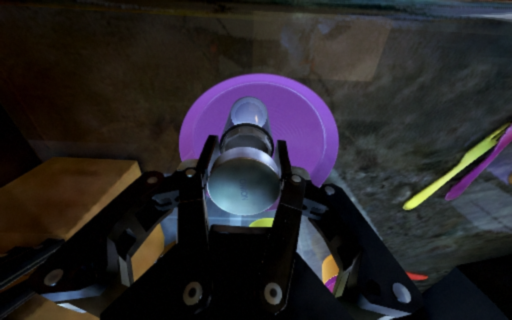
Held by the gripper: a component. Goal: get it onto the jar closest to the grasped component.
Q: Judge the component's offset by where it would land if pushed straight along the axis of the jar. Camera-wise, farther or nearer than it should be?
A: Farther

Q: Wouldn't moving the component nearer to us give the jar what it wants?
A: Yes

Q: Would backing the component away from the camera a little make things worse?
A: Yes

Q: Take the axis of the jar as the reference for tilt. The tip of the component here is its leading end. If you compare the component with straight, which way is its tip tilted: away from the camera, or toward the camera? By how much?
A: Away from the camera, 3.1 degrees

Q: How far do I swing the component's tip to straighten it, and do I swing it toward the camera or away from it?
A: 3.1°, toward the camera
